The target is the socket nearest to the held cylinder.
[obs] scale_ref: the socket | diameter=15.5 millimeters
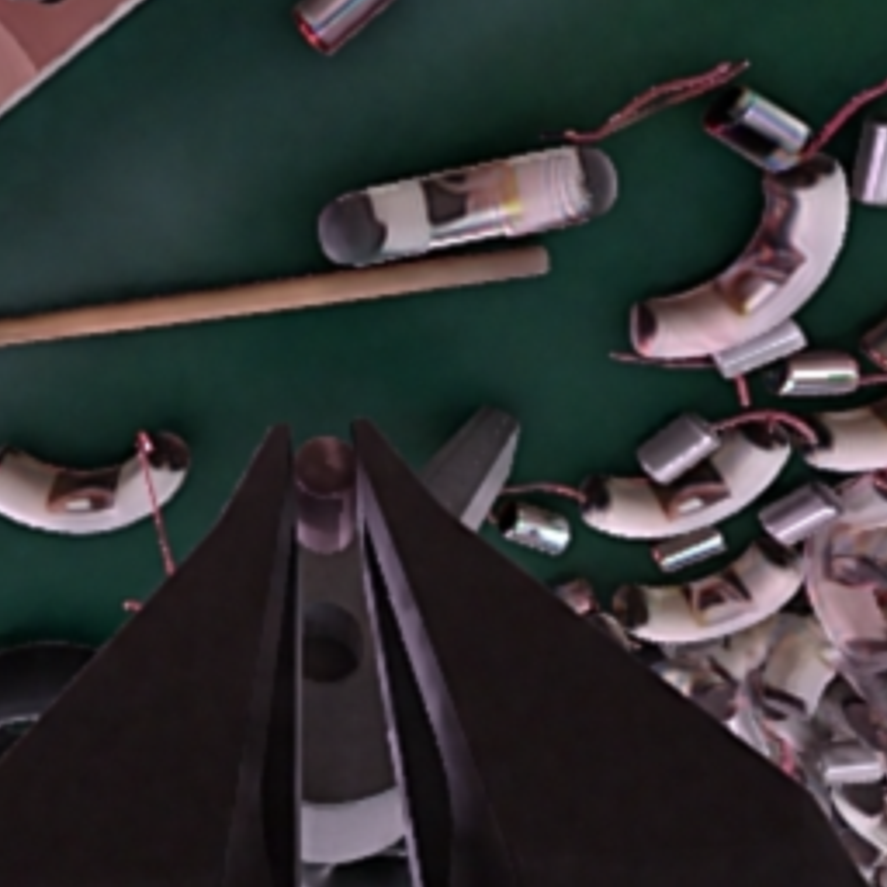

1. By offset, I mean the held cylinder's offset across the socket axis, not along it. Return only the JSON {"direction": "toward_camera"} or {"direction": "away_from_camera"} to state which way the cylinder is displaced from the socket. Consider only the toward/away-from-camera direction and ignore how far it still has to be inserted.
{"direction": "away_from_camera"}
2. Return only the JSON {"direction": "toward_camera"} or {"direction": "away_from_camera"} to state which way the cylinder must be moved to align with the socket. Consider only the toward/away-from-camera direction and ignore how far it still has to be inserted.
{"direction": "toward_camera"}
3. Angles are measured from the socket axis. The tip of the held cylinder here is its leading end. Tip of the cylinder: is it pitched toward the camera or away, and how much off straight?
Away, 10°
